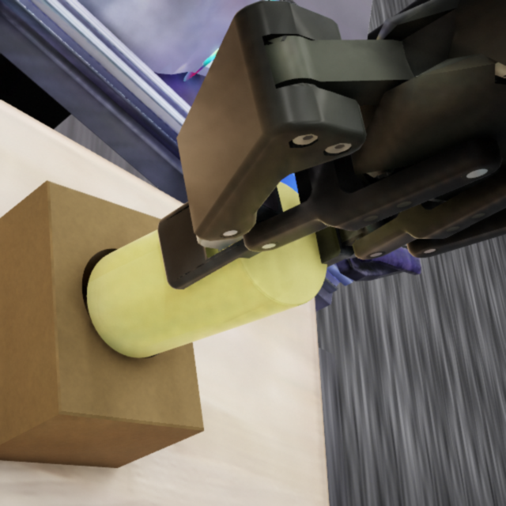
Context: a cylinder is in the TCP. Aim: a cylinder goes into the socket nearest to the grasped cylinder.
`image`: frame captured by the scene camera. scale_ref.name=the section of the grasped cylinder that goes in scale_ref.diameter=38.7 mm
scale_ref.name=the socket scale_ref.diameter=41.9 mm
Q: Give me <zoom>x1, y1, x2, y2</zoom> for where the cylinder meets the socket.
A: <zoom>20, 230, 220, 430</zoom>
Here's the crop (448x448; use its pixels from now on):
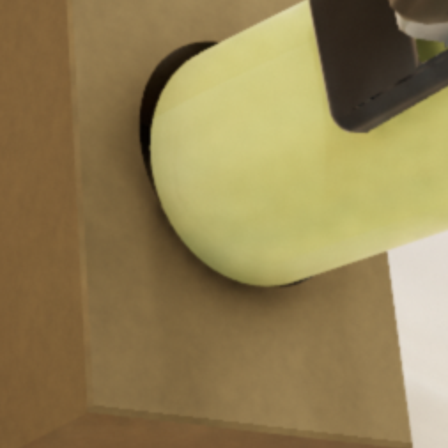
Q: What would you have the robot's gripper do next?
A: Tilt the cylinder's rear end 4.4 deg toward the top of the picture and 9.1 deg to the far side, pivoting on its leading end. Move the cylinder 3 mm to the far side. Then push it straight in.
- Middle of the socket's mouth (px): (246, 161)
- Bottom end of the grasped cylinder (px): (253, 164)
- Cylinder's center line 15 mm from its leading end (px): (309, 139)
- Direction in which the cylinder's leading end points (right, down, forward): [-0.66, 0.29, 0.69]
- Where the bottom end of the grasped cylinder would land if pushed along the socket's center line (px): (236, 174)
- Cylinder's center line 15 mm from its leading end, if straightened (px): (315, 127)
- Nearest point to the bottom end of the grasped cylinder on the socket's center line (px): (263, 151)
